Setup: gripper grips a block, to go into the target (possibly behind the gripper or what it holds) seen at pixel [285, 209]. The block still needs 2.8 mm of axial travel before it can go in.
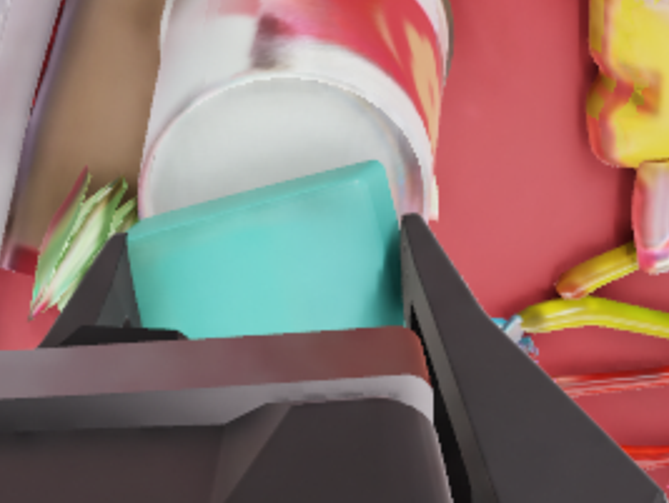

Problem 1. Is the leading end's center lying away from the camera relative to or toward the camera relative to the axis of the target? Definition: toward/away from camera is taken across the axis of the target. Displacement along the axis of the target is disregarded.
away
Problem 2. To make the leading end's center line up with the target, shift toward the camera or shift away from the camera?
toward
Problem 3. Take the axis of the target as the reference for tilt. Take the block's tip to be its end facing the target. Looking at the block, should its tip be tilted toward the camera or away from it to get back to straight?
toward
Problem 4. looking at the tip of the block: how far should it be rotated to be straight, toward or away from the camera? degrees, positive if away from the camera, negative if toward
-7.1°
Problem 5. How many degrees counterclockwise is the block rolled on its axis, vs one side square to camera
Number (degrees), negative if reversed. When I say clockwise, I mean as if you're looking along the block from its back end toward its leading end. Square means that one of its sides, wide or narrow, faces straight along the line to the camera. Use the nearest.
16.8
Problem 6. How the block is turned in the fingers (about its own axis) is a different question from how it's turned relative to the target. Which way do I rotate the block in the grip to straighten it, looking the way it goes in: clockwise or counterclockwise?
clockwise
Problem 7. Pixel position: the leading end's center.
(284, 283)
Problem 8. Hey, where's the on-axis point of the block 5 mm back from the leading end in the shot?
(284, 297)
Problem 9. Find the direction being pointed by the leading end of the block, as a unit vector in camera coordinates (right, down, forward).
[-0.05, -0.53, 0.85]
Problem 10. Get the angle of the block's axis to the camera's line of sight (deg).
30.7 degrees
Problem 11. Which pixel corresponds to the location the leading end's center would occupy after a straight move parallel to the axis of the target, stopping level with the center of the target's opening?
(284, 274)
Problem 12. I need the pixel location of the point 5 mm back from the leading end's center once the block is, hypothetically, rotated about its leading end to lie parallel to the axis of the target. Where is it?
(284, 300)
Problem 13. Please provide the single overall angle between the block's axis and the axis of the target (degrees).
7.2 degrees
